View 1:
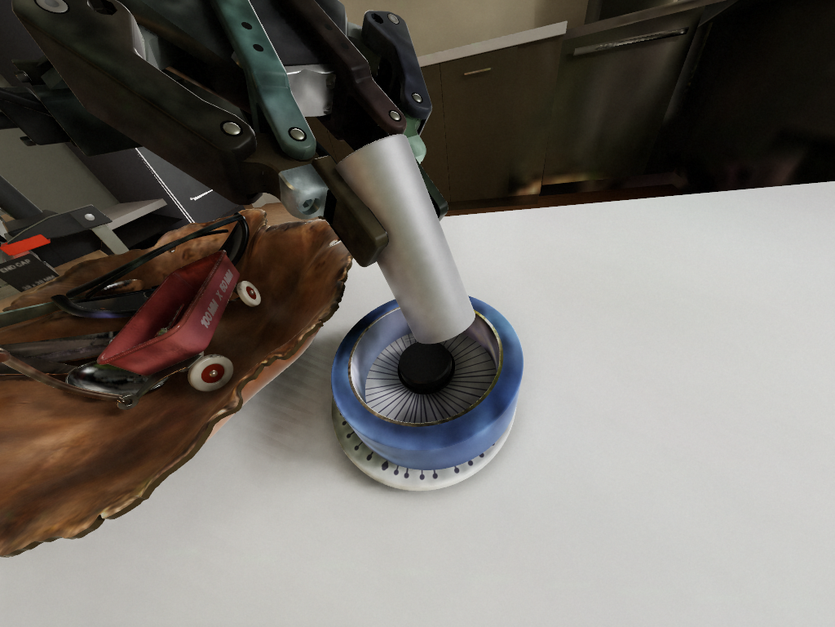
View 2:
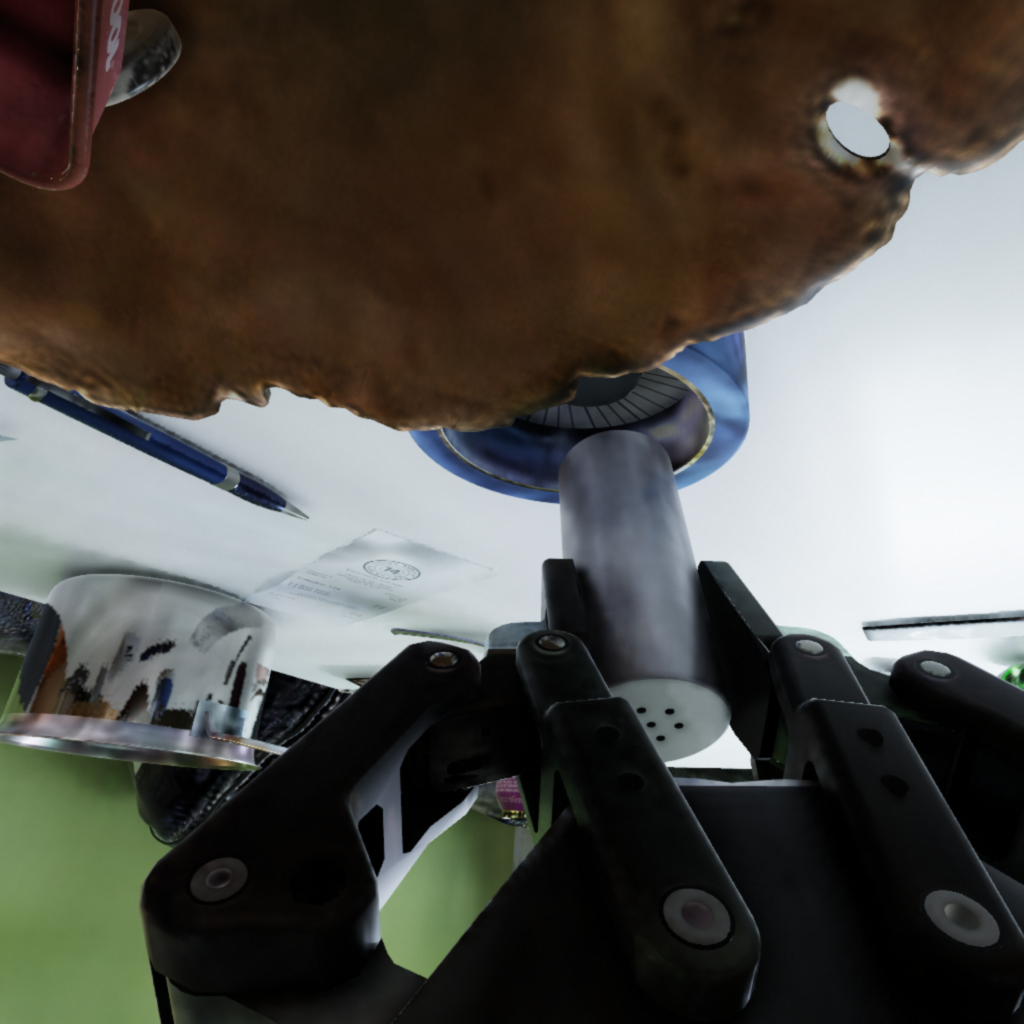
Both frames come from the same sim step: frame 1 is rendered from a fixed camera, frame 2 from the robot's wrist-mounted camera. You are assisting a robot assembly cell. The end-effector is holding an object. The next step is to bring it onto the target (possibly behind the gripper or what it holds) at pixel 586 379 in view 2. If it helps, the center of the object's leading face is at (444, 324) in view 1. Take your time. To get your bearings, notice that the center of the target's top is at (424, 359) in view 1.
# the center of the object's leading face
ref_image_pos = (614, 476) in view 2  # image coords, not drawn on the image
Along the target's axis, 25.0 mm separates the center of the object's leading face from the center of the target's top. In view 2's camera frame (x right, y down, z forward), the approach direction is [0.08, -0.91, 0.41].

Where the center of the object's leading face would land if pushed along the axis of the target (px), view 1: (448, 355)
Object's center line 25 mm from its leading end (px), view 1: (423, 278)
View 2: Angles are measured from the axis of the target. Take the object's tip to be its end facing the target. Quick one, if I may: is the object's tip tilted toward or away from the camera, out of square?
Away
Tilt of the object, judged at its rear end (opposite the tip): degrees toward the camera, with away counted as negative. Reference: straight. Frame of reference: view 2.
23.6°
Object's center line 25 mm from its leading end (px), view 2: (623, 538)
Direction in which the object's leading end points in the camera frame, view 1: [0.40, 0.84, 0.35]
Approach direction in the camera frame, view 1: [0.17, 0.72, 0.67]
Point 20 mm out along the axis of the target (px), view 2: (583, 441)
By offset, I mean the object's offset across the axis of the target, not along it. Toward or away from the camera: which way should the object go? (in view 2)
Toward the camera
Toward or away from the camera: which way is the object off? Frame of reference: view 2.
Away from the camera
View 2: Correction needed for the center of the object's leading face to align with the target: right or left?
Left
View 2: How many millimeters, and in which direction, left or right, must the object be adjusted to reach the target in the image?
9 mm, left
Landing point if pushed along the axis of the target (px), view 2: (616, 400)
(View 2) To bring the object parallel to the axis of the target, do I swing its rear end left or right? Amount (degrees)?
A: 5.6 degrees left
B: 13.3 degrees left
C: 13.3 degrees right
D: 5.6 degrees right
A
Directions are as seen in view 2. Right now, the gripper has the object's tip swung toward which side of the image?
Left
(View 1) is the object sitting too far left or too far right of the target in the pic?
too far right
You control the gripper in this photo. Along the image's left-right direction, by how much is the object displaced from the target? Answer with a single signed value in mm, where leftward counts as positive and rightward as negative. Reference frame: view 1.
-14 mm
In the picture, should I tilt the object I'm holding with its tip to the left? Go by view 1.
Yes
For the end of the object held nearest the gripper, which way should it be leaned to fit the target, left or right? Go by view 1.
right
